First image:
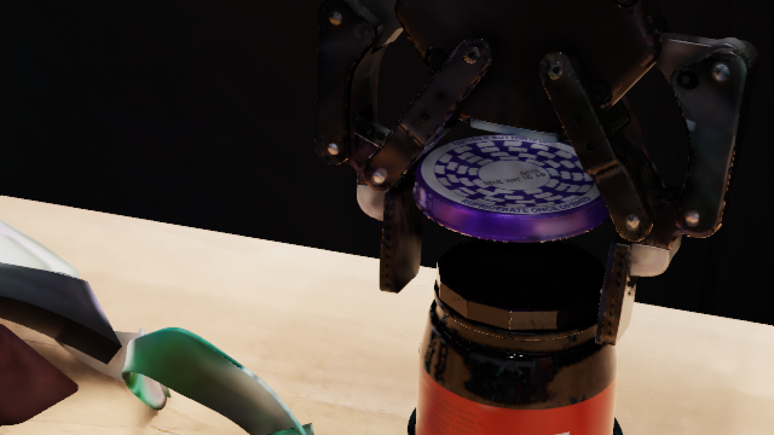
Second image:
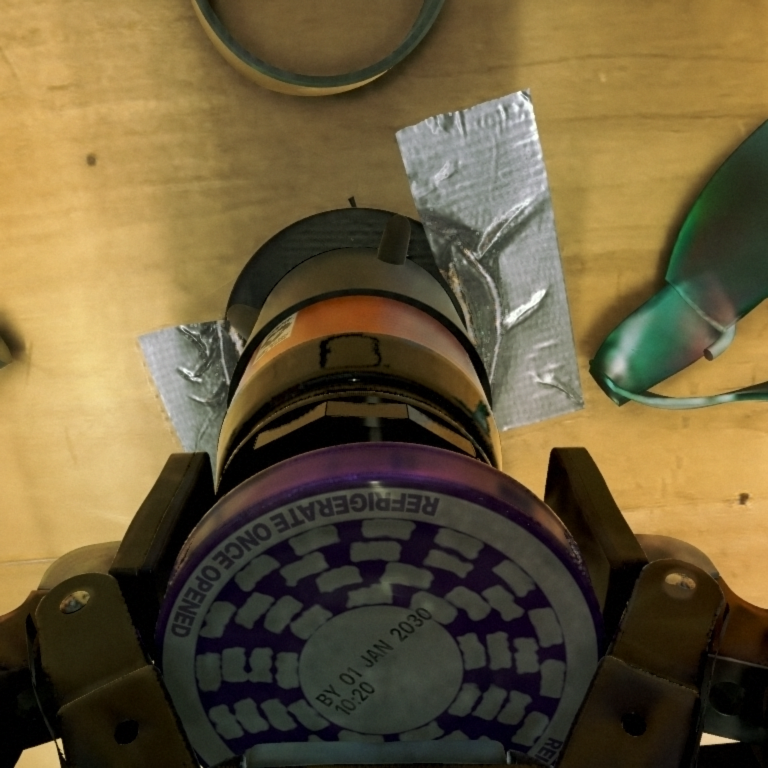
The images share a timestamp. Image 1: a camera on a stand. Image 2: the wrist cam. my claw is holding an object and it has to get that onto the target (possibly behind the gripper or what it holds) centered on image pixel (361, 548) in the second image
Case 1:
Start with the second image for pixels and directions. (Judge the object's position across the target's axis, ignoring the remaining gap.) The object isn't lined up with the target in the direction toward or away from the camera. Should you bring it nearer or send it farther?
Farther

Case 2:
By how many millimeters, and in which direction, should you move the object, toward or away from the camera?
5.0 mm away from the camera

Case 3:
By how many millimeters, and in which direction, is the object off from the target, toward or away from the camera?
5.0 mm toward the camera

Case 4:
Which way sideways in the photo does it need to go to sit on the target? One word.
left

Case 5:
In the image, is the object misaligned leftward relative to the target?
No
